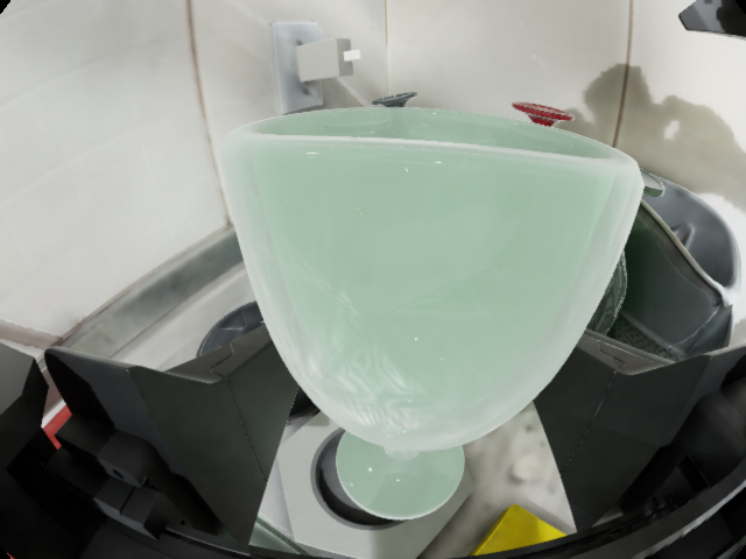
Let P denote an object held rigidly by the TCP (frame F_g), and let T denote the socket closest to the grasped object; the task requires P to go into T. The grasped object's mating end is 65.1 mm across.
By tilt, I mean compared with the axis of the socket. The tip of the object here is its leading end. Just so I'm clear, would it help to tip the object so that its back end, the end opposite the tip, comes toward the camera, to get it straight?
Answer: Yes
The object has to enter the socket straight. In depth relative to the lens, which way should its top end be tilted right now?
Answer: Toward the lens
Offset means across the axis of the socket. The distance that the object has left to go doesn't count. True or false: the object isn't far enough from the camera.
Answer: True
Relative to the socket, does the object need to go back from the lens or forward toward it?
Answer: Back from the lens, 2.9 mm.
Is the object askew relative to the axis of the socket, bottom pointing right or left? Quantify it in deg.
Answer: 1° left
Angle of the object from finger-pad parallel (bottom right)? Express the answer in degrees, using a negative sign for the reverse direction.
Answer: 0
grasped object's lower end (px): (400, 460)
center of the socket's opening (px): (371, 472)
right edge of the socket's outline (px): (428, 470)
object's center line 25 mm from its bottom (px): (403, 440)
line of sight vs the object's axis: 23°
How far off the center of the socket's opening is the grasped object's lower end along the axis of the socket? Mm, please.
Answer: Unclear at this size: roughly 14 to 35 mm. A closer look would settle it.
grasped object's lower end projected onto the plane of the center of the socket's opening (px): (398, 476)
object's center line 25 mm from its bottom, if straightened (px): (402, 444)
